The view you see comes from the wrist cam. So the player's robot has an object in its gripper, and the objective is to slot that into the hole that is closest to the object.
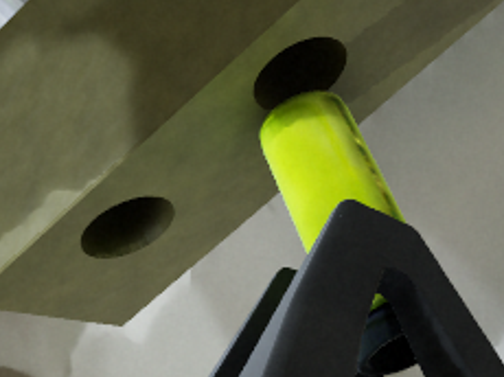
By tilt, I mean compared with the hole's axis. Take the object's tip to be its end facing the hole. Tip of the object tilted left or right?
Right
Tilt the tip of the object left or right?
Left
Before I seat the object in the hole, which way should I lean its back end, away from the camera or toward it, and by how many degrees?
Away from the camera, by 2.3 degrees.
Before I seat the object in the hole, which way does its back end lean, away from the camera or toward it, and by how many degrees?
Toward the camera, by 2.3 degrees.
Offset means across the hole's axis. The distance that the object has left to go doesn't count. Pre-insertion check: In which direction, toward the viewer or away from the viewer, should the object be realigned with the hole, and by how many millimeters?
Toward the viewer, 9 mm
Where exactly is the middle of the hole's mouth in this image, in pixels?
[300, 75]
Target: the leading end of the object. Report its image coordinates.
[300, 118]
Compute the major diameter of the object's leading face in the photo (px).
92 px
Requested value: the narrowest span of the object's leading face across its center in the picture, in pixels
51 px
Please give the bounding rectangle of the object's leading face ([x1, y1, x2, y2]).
[257, 87, 343, 148]
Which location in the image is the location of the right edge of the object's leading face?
[341, 97]
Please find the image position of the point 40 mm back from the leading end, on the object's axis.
[387, 304]
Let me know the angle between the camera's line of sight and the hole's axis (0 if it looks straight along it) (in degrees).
56.1°
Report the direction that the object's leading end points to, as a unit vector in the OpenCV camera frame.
[-0.37, -0.74, 0.56]
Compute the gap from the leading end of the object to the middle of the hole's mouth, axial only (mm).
2 mm
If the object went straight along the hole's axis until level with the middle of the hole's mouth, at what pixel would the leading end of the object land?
[295, 110]
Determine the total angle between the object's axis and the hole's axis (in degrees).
5.6°
